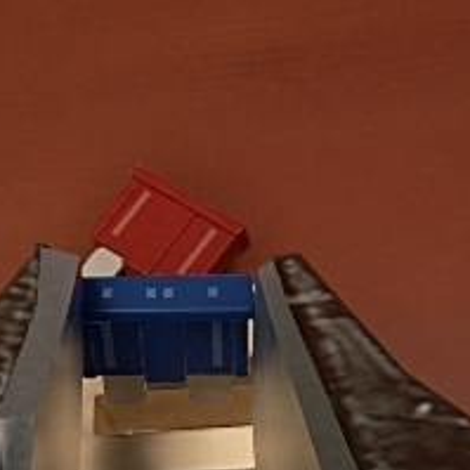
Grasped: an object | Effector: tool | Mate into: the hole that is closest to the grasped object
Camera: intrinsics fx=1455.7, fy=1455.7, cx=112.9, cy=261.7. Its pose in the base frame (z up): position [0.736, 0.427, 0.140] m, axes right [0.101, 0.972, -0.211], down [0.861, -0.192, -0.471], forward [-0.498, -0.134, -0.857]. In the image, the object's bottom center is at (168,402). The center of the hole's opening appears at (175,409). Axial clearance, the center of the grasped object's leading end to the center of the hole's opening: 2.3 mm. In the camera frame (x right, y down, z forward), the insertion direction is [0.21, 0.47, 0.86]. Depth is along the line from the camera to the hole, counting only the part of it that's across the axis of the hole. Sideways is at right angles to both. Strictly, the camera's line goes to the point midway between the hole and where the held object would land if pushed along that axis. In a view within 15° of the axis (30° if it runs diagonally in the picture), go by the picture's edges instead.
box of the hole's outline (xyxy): [92, 383, 259, 435]
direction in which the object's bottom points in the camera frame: [0.07, 0.65, 0.76]
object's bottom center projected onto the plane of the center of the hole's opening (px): (172,409)
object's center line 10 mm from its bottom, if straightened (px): (152,366)

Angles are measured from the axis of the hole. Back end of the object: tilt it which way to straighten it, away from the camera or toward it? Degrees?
Toward the camera, 8°

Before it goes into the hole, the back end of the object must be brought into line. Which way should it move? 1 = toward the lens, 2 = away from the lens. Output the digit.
1

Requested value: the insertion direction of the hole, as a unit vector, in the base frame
[0.00, 0.00, -1.00]

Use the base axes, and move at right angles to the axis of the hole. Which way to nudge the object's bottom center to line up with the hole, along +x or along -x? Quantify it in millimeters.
0.1 mm +x

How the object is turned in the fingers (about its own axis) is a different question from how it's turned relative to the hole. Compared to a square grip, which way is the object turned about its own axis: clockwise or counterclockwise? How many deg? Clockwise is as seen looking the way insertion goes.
1 degree clockwise

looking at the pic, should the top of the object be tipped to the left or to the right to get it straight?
left

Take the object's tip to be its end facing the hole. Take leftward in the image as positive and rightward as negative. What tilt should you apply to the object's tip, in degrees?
-11°

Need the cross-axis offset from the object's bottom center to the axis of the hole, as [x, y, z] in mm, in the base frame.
[0.1, 0.3, 0.0]
